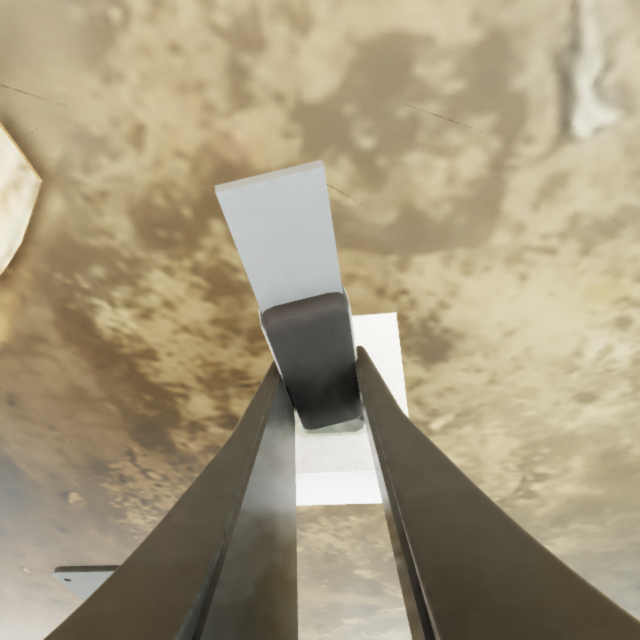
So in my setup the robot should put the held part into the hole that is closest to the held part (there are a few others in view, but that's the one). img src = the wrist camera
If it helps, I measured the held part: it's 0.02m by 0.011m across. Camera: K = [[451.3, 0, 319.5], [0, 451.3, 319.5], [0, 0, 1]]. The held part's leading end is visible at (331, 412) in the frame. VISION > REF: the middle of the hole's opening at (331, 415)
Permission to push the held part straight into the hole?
No. Roll the held part 12 deg clockwise, as seen from its rear end. Move the held part 0.6 mm away from the viewer. Then slide it straight in.

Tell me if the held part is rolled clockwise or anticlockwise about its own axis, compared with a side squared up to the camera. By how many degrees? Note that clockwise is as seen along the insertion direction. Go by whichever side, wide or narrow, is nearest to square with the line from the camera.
clockwise, 1 deg

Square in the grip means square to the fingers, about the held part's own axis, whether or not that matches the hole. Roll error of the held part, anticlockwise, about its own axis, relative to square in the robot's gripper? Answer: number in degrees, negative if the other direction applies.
7

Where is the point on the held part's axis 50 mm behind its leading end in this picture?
(305, 313)

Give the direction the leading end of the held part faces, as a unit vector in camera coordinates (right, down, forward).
[0.14, 0.61, 0.78]

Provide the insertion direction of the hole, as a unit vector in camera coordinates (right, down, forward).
[0.14, 0.61, 0.78]

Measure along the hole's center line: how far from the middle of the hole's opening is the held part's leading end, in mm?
2.9 mm

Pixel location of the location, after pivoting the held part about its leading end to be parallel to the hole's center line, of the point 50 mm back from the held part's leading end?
(304, 312)

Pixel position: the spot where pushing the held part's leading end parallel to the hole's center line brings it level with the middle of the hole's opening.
(332, 416)
